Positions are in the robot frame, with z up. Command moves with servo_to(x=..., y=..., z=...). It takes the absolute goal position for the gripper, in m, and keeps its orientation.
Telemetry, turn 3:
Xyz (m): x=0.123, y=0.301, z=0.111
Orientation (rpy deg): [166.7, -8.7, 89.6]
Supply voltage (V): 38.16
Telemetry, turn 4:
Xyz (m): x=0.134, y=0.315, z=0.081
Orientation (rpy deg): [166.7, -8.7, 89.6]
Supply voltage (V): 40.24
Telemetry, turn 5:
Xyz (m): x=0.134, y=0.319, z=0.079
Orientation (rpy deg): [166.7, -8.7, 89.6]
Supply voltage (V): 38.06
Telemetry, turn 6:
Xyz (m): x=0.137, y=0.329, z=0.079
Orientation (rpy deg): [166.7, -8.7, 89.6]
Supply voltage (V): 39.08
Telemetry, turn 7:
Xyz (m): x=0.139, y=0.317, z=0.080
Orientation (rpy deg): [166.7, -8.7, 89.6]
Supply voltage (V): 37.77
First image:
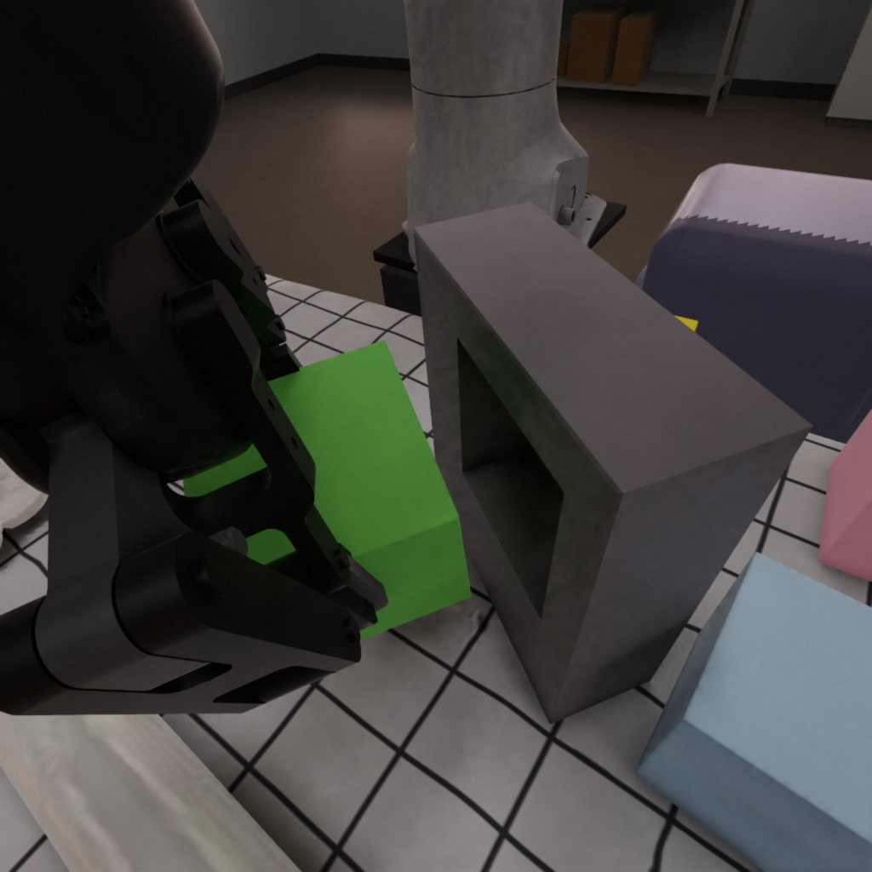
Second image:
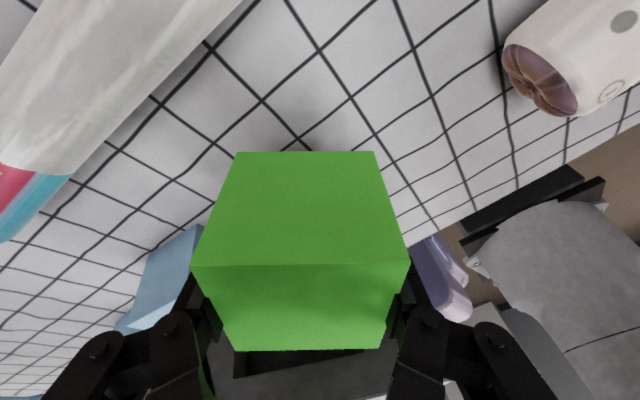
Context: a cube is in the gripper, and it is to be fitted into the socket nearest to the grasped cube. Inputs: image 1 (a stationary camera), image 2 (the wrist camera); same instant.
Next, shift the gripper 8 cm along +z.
servo_to(x=0.139, y=0.317, z=0.160)

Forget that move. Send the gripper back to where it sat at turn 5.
servo_to(x=0.134, y=0.319, z=0.079)

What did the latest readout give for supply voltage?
37.77 V
